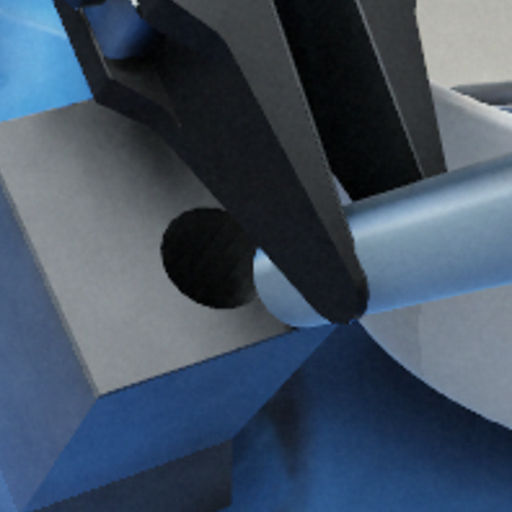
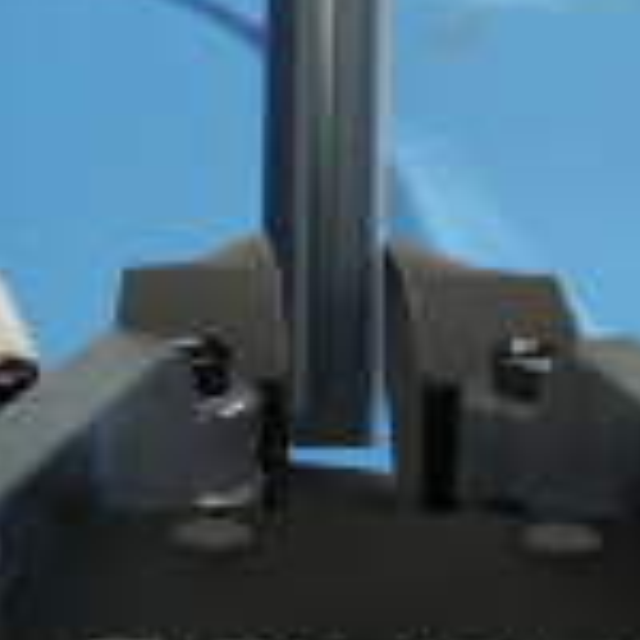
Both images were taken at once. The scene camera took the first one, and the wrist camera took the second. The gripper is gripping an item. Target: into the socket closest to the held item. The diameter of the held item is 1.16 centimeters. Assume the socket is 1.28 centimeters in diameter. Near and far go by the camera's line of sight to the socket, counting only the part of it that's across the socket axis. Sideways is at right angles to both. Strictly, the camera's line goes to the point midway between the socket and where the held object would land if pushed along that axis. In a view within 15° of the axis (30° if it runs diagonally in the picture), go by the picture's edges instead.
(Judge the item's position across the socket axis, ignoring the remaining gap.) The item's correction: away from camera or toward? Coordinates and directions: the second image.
Toward the camera.

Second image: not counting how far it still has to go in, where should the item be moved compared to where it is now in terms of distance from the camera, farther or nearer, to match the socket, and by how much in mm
nearer, 5.1 mm

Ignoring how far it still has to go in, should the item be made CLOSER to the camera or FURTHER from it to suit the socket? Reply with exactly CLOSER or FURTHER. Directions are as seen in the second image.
CLOSER

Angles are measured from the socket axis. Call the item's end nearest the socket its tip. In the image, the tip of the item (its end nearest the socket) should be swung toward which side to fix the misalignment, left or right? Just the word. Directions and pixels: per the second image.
left

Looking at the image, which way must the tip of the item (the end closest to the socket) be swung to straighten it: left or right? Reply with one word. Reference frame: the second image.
left

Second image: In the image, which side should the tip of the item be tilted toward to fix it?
Left

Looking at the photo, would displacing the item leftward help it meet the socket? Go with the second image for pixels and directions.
No

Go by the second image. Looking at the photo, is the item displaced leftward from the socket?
Yes

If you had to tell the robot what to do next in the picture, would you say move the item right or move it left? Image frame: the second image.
I'd say move it right.

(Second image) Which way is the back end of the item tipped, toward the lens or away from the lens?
Away from the lens
